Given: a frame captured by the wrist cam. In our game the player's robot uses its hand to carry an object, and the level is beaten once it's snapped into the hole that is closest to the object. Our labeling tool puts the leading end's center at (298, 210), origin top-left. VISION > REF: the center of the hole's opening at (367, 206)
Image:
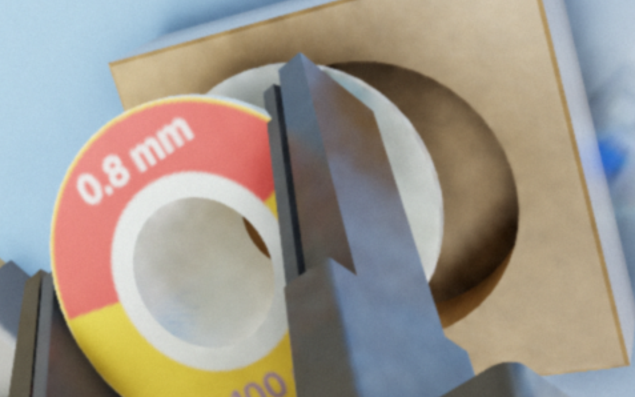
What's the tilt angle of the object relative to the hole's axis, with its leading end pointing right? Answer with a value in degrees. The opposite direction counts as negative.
3
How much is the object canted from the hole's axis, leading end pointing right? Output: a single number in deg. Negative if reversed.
3
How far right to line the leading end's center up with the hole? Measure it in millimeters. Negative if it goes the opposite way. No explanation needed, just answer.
10.5
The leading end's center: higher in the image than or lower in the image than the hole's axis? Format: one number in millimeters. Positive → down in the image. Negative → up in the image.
-0.2
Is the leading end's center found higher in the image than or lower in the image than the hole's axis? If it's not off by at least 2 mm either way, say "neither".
neither
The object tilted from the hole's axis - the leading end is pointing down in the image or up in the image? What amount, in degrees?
6 degrees down
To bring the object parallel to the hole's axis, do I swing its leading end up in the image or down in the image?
Up
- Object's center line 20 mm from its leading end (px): (251, 240)
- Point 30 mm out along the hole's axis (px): (317, 276)
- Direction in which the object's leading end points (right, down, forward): [0.40, -0.24, 0.88]
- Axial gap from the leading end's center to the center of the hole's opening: 6.2 mm
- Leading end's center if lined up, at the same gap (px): (358, 219)
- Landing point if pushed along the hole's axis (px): (308, 198)
